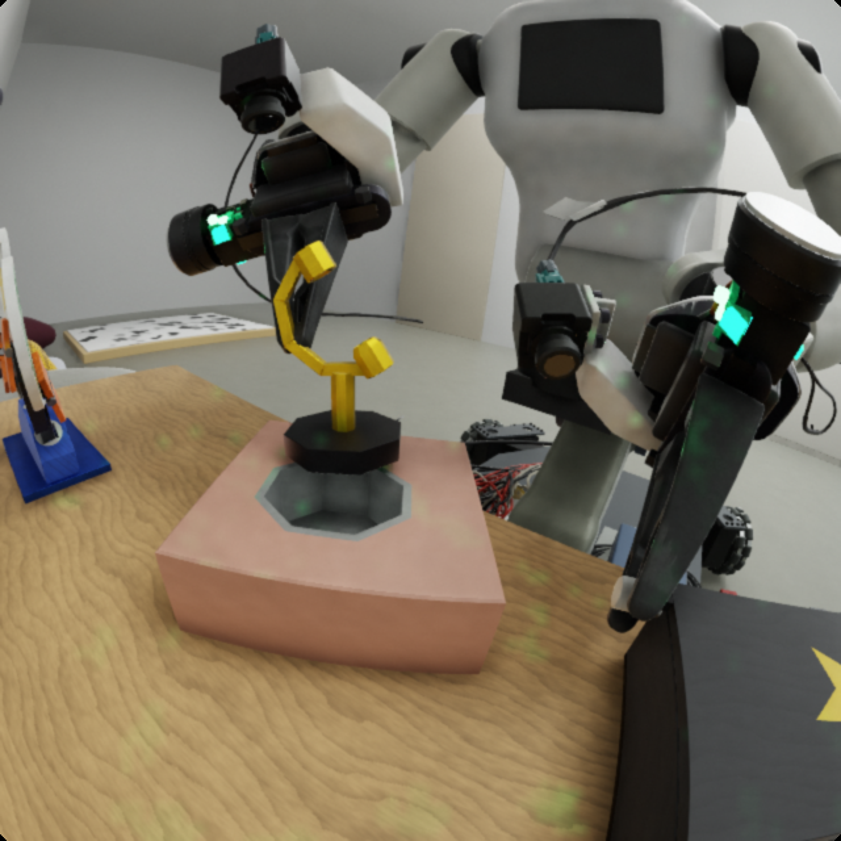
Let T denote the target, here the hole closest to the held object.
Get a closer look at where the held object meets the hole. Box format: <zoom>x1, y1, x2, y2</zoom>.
<zoom>30, 140, 530, 640</zoom>
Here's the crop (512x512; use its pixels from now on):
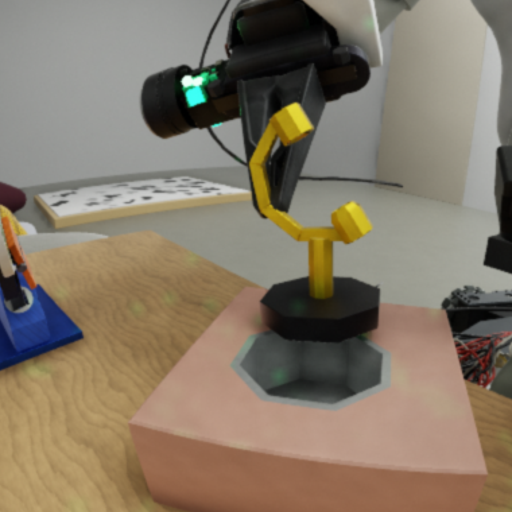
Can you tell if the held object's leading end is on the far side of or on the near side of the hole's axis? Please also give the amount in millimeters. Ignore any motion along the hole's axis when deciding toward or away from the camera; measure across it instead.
far side, 31 mm
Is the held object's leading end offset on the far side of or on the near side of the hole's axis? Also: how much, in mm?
far side, 31 mm
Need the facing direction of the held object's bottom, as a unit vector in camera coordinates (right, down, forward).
[-0.04, 0.94, 0.34]
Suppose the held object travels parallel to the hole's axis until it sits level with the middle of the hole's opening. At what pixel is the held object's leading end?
[322, 321]
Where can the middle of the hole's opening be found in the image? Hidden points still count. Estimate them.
[313, 359]
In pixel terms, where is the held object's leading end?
[322, 317]
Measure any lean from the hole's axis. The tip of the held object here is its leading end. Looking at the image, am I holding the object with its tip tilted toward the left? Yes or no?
No
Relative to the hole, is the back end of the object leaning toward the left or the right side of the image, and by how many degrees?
Toward the left side, 5 degrees
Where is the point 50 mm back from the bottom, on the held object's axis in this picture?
[320, 193]
